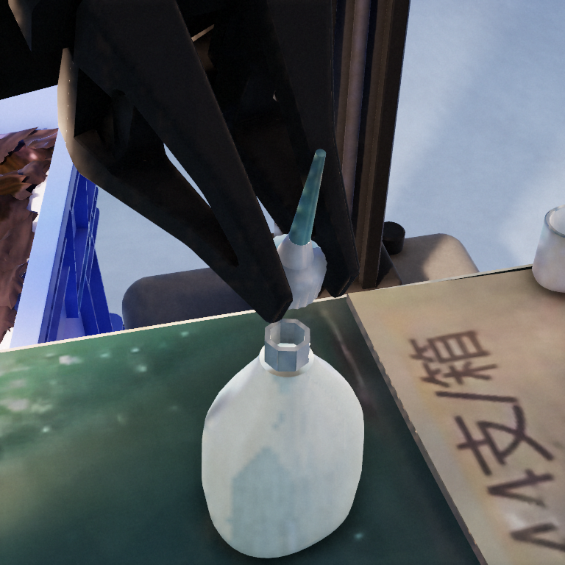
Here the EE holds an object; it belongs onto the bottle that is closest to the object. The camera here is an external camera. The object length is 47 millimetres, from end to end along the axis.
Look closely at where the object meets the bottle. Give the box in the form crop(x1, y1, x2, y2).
crop(150, 60, 470, 380)
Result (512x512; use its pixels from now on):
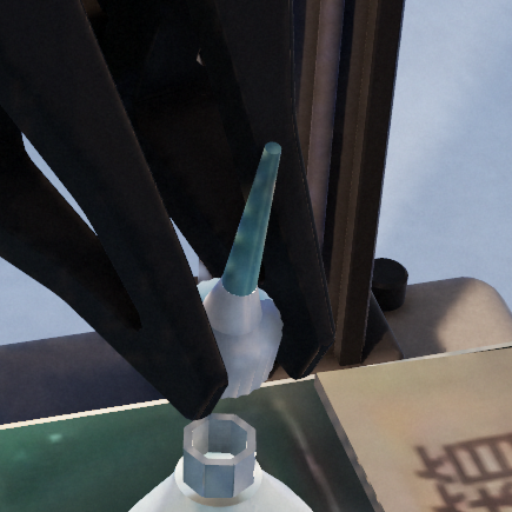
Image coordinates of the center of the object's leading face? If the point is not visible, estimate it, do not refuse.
[220, 356]
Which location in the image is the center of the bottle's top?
[219, 438]
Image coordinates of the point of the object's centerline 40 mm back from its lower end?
[265, 182]
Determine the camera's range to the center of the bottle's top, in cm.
24.8 cm
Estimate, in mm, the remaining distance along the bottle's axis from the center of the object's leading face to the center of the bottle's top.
16 mm
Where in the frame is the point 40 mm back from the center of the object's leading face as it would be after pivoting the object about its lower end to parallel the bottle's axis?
[228, 139]
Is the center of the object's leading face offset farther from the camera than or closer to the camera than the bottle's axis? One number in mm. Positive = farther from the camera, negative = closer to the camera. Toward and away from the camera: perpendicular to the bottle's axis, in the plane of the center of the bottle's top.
2
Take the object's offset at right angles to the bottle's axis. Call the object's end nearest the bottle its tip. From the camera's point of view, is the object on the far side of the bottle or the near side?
The far side
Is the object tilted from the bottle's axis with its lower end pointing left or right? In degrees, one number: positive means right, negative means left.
-7
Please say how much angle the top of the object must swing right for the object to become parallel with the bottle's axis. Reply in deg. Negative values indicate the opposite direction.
-7
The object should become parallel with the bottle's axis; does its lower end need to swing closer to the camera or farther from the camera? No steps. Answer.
closer
